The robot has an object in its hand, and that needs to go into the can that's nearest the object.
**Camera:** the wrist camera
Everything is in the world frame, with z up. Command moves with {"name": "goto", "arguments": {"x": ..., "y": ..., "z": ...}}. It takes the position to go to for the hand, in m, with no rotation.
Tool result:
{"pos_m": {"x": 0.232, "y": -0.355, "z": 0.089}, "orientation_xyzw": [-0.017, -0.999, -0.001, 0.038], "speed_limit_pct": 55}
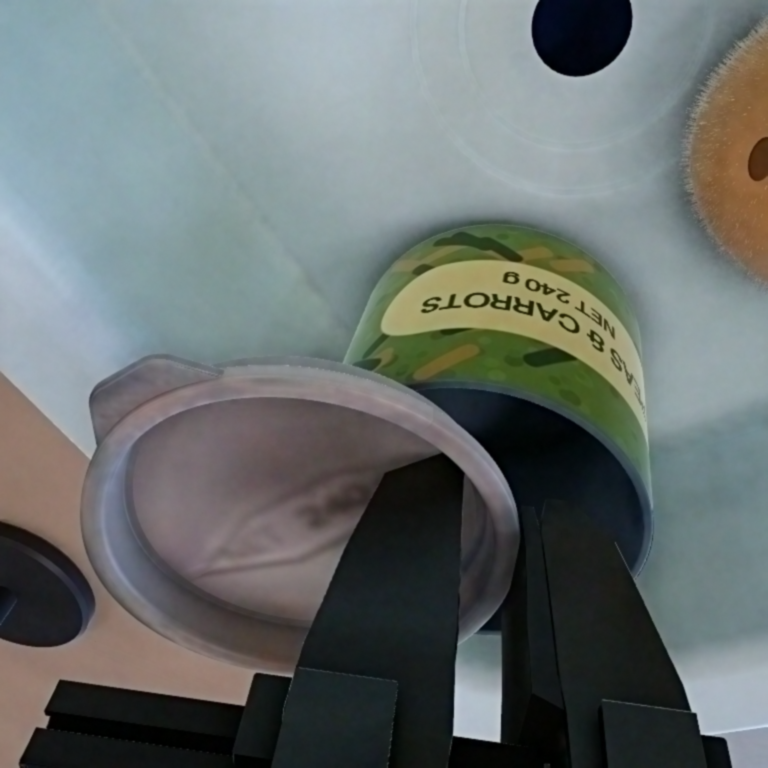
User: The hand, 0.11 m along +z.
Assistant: {"name": "goto", "arguments": {"x": 0.232, "y": -0.355, "z": 0.199}}
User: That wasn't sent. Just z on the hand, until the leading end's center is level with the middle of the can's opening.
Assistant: {"name": "goto", "arguments": {"x": 0.232, "y": -0.355, "z": 0.072}}
